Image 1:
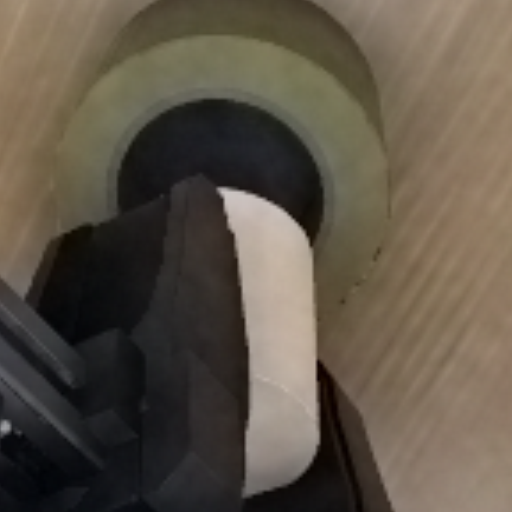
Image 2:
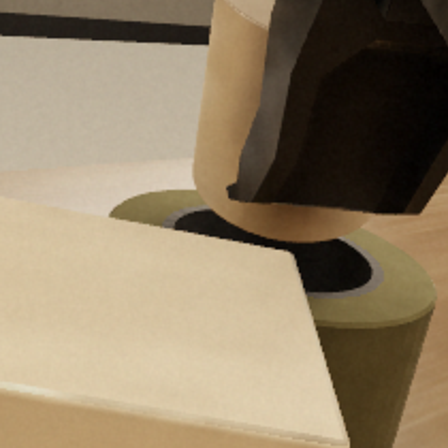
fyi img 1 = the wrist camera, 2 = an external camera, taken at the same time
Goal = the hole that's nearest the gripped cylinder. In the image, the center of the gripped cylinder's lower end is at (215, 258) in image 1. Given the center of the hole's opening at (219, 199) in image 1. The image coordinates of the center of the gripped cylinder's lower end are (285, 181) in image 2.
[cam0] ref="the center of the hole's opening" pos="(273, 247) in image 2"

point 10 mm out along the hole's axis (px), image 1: (214, 227)
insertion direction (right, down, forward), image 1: [0.06, -0.34, 0.94]
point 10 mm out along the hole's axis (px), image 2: (287, 187)
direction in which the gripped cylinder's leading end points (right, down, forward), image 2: [-0.13, 0.80, 0.59]
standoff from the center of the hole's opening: 12.0 mm
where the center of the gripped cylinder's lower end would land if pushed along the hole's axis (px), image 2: (267, 255)
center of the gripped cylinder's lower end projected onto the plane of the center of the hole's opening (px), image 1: (221, 223)
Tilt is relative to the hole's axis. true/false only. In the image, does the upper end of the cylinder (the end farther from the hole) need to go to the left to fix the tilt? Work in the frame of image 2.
false
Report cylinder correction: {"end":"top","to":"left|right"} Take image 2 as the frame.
{"end":"top","to":"right"}
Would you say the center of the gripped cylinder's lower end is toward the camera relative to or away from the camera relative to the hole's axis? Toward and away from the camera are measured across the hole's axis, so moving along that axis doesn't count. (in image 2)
toward
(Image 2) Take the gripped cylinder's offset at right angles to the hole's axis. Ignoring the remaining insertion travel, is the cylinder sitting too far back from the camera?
No.
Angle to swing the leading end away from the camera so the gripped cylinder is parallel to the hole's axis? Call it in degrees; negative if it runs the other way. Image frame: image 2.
-19.7
